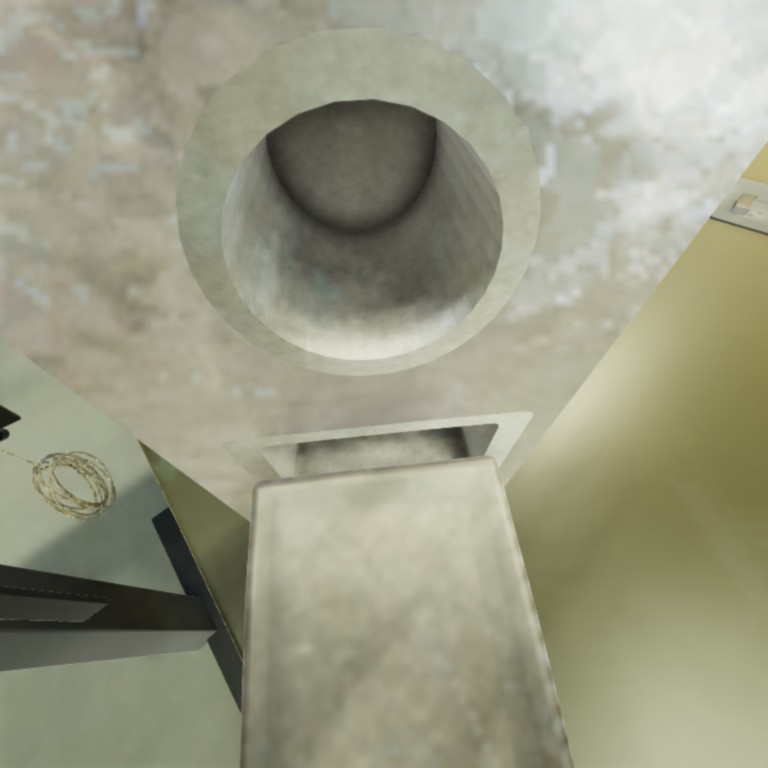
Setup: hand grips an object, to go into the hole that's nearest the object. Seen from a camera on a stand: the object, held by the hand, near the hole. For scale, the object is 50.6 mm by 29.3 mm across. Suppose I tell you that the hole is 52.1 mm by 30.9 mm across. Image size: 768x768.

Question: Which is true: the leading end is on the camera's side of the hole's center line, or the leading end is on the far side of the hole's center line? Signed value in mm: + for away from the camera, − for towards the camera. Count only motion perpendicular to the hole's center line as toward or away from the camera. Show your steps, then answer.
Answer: Leading end at (377, 475), hole at (382, 463)
Gap along the axis ≈ 3.3 mm
Pushed straight in, it lands at (376, 462)
Its miss has a component of 1.9 px towards the camera
Scale that way ≈ 1.64 px/mm
Offset = 1.9 / 1.64 = 1.2 mm
Final answer: -1.2
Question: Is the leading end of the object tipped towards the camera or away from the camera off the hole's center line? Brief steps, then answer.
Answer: If it were straight, the object would be seen about 69° from end-on
It's seen about 82° from end-on
Its back end leans 82 - 69 = 13° away from the camera, so its leading end points towards the camera
Final answer: Towards
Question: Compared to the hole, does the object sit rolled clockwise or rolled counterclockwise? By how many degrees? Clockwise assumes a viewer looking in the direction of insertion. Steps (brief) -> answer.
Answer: Across its leading end, its midline runs from (272, 487) to (478, 463)
Matched to the hole, that would run from (273, 487) to (479, 463)
So it's rolled about 1° clockwise
Final answer: Clockwise, 1°
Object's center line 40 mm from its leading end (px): (399, 687)
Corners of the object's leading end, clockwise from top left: (250, 479), (498, 451), (465, 472), (288, 493)
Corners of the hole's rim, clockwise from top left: (256, 446), (501, 421), (473, 475), (293, 495)
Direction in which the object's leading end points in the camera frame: [-0.11, -0.91, 0.39]
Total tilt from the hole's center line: 14°
